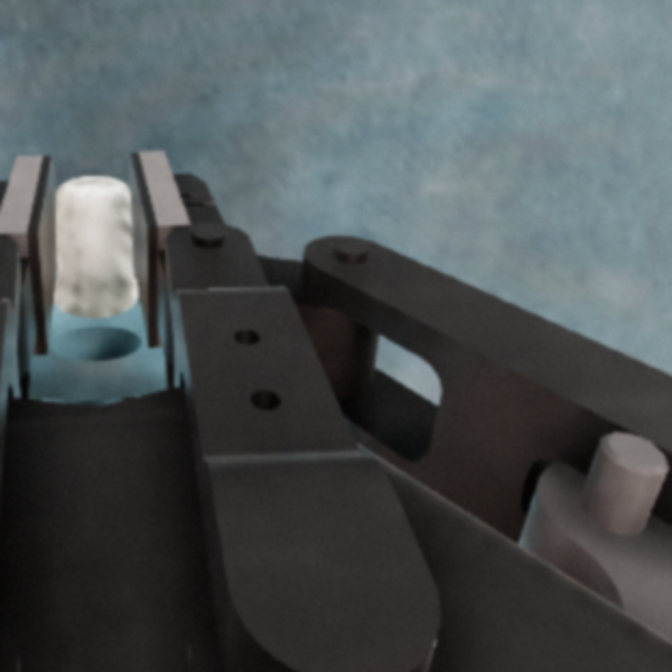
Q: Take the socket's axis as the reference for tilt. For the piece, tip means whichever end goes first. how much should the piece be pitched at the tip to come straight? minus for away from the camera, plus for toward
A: +9°
